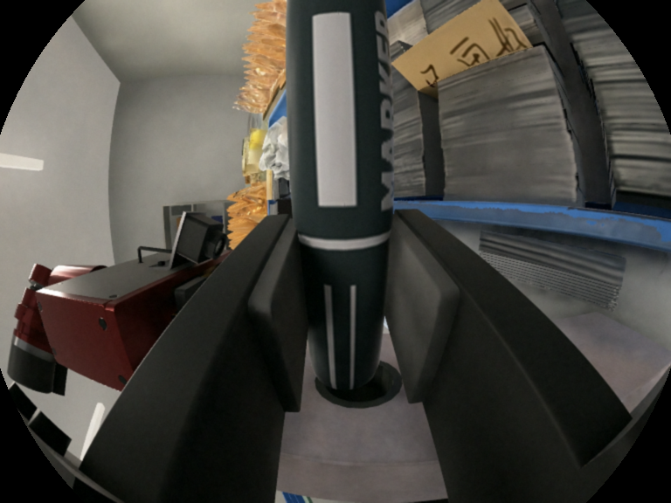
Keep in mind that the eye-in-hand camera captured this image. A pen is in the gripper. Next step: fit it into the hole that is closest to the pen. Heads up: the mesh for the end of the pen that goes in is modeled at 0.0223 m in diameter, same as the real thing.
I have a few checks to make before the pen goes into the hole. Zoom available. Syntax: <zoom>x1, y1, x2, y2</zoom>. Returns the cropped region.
<zoom>120, 90, 500, 470</zoom>
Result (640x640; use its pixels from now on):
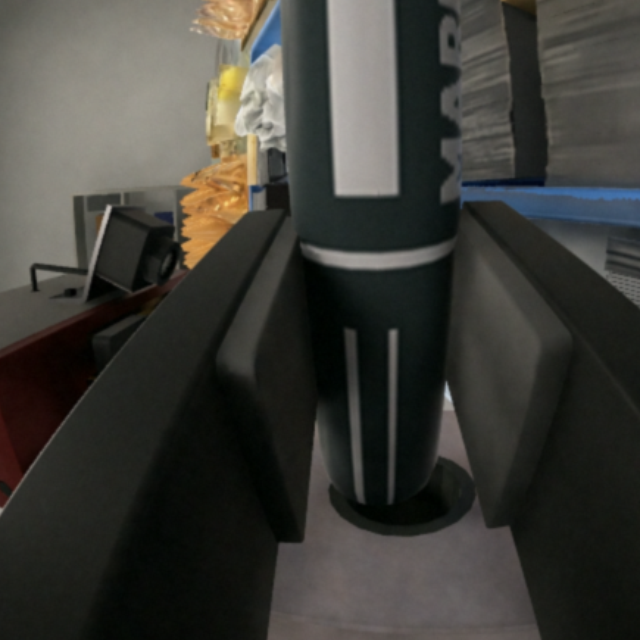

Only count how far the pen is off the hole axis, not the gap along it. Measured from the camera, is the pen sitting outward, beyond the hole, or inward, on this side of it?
Outward

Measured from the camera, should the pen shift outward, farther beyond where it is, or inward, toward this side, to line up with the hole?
Inward

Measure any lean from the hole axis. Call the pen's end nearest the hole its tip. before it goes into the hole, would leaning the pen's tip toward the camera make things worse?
no

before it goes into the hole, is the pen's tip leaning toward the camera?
no

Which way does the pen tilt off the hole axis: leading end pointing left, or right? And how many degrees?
0 degrees
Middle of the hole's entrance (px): (402, 487)
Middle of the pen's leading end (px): (379, 464)
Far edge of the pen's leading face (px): (380, 428)
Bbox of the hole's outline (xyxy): [343, 457, 461, 525]
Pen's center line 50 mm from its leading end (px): (375, 212)
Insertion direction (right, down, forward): [0.02, 0.99, 0.12]
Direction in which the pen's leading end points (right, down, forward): [0.03, 0.93, 0.37]
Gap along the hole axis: 4.7 mm
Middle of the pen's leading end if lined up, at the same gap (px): (402, 469)
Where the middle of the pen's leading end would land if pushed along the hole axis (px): (379, 482)
